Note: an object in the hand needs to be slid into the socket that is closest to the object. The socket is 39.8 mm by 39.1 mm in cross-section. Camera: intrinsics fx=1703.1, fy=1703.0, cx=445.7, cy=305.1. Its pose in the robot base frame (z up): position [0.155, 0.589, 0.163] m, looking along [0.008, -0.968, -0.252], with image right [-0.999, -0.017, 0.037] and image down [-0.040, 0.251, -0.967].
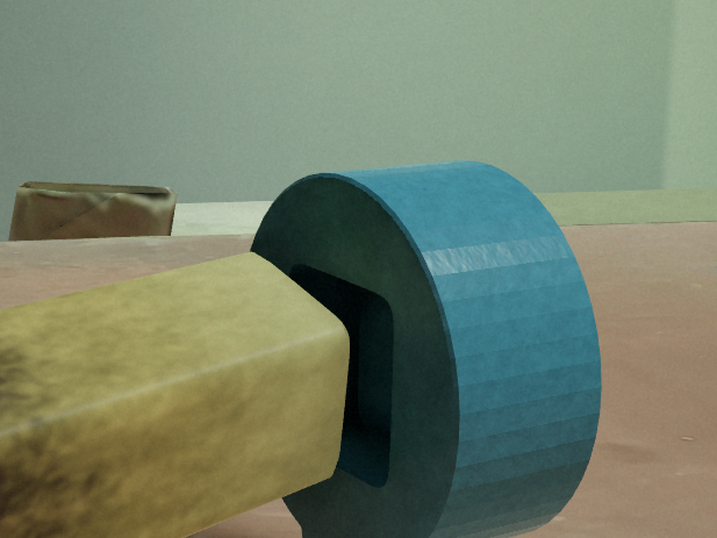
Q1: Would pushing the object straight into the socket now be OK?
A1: Not yet. Swing the object's back end 7 degrees up in the image, pivoting on its leading end. Roll it 16 degrees counterclockwise, as seen from its back end. Shift the object 3.7 mm down in the image and 6.0 mm closer to the camera. Then slide it straight in.
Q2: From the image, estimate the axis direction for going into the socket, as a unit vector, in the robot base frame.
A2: [-0.79, -0.61, 0.00]
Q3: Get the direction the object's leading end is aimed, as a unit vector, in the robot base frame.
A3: [-0.77, -0.63, 0.12]
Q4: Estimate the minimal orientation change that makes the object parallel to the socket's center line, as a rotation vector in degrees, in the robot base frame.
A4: [4, -5, -2]
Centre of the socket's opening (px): [337, 373]
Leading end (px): [298, 361]
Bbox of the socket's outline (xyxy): [285, 258, 394, 495]
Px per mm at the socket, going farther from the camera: 2.6
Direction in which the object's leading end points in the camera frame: [0.78, -0.24, 0.57]
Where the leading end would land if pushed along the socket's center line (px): [318, 358]
